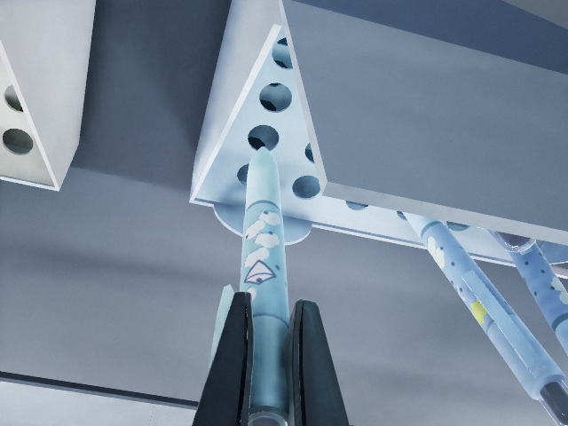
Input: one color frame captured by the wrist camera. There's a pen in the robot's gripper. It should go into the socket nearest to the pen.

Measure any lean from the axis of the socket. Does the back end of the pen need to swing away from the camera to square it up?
Yes
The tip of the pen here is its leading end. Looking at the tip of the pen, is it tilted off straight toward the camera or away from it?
Away
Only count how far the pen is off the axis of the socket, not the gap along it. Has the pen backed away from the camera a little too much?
No
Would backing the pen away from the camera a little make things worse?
No
